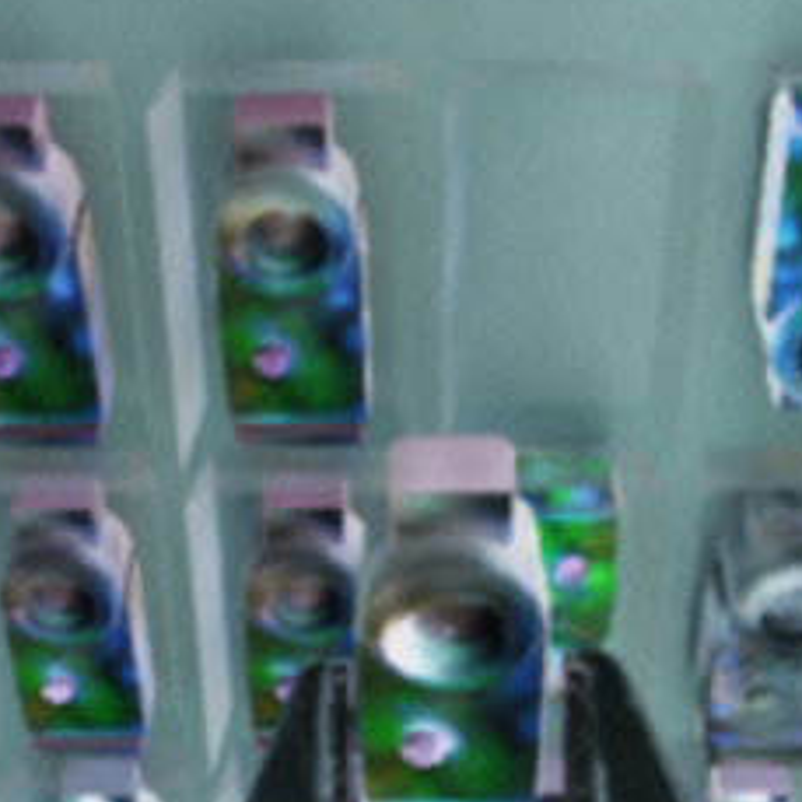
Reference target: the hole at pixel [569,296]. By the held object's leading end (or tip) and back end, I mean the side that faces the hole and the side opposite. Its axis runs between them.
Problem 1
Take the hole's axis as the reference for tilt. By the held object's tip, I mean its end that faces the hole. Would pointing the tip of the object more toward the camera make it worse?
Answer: Yes
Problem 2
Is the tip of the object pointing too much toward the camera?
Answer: Yes
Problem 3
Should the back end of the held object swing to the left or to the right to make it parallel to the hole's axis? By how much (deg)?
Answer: 0°
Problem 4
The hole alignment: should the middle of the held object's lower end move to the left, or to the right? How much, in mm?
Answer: right, 11.1 mm
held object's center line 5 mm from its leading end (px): [451, 655]
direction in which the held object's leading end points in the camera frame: [-0.01, -0.62, 0.79]
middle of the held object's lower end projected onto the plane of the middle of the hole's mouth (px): [439, 297]
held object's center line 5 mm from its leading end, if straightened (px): [451, 653]
